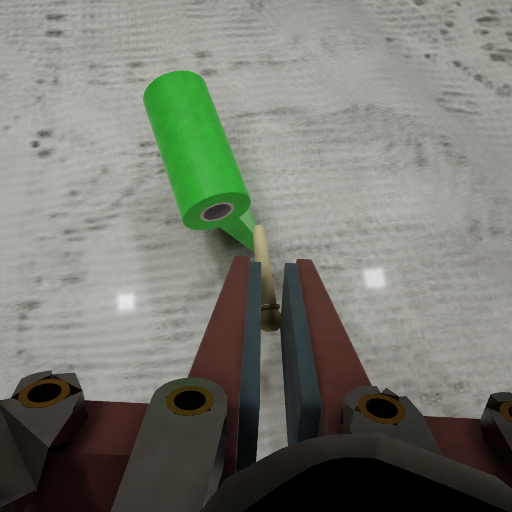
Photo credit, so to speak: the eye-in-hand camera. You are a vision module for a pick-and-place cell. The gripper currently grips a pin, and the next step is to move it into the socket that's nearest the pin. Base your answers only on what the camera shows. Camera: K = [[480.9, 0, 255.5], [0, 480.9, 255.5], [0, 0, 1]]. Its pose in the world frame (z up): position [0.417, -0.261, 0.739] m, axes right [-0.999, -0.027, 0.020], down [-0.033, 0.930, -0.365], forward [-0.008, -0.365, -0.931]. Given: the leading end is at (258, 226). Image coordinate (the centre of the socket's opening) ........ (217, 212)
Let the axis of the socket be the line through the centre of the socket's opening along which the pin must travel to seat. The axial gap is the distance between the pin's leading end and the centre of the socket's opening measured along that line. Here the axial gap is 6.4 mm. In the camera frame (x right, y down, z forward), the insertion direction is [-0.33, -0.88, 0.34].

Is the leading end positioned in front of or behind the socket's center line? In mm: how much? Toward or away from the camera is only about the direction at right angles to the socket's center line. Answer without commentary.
Behind, 4.5 mm
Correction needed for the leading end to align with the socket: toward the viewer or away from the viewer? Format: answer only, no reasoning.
Toward
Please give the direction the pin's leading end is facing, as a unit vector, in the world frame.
[0.15, -0.98, 0.14]
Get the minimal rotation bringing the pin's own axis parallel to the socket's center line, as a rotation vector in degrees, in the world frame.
[7, 3, 12]
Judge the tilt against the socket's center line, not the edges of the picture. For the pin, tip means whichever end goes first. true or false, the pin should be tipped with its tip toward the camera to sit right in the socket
false
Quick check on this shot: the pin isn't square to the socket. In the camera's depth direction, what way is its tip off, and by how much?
Toward the camera, 6°
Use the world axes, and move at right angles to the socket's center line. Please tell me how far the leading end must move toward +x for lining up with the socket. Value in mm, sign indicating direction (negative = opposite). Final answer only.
9.3
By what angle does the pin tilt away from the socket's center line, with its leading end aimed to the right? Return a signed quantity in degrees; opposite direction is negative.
13
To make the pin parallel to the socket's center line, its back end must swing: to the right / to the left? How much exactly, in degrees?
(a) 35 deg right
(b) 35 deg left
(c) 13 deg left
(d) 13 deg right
d
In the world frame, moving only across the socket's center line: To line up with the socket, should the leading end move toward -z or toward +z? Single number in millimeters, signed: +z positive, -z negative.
3.2
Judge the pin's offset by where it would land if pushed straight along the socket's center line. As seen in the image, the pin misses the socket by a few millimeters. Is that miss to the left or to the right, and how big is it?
To the right, 9.4 mm
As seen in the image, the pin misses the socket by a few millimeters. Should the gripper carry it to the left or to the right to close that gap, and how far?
To the left, 9.4 mm
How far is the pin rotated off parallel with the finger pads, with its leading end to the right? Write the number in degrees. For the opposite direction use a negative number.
-10
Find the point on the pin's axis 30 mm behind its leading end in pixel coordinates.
(271, 331)
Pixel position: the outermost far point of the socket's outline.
(220, 217)
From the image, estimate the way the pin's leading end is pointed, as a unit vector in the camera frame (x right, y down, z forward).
[-0.12, -0.97, 0.23]
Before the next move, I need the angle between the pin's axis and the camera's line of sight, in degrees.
73 deg
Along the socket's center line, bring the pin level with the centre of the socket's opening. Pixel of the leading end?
(250, 207)
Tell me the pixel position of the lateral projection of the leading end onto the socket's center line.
(224, 231)
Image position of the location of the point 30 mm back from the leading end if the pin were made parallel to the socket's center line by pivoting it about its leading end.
(295, 323)
